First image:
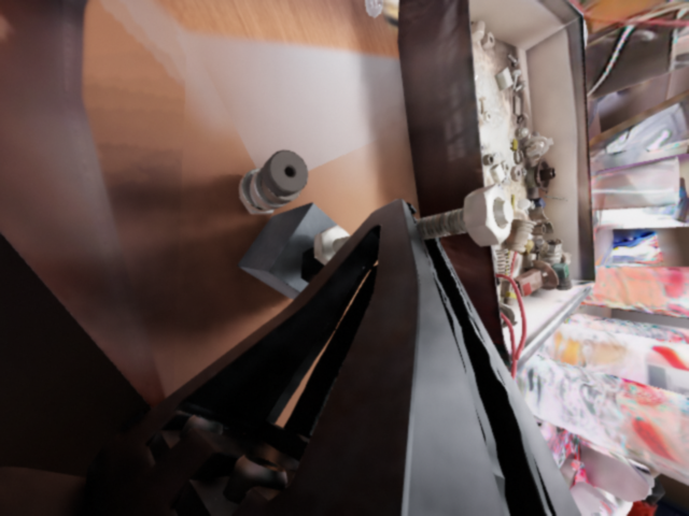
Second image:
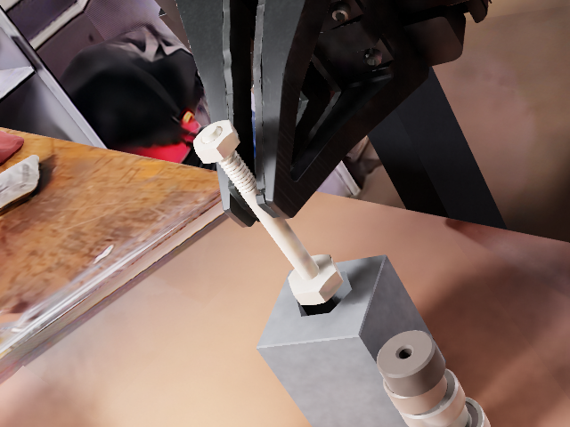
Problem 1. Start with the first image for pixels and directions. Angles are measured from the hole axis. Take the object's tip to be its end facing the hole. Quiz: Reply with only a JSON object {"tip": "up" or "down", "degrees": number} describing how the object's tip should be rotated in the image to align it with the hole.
{"tip": "up", "degrees": 5.9}
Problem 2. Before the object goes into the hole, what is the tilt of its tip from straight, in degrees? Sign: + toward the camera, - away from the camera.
+2.1°
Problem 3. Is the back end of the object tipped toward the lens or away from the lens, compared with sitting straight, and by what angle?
Away from the lens, 2.1°
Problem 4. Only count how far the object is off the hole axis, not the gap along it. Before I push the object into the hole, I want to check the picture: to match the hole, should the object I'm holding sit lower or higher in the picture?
lower
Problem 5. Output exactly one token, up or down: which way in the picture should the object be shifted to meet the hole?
down
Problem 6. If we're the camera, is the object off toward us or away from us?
toward us
